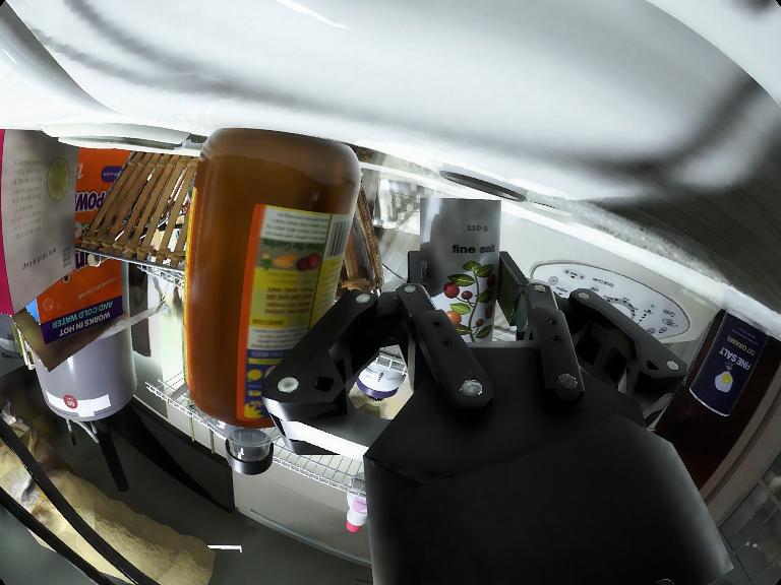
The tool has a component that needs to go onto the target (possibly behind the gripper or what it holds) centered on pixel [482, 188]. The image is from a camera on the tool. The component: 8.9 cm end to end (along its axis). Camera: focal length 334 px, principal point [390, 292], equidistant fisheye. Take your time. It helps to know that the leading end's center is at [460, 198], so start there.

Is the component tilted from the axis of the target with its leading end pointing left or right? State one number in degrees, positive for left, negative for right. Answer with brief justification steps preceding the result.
Leading end at [460, 198]
50 mm back along its center line: [457, 295]
If it were straight, that would be at [432, 291]
The difference has a component of 25.8 px right
At about 1.92 px/mm, that's 25.8 / 1.92 = 13.4 mm
Its back end leans asin(13.4 / 50) = 16° that way, so its leading end points left
So: 16

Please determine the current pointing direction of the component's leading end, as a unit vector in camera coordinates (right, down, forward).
[-0.01, -0.96, -0.28]

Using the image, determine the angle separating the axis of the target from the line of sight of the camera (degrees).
86°

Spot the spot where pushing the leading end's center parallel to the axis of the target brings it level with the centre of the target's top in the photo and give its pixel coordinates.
[464, 185]
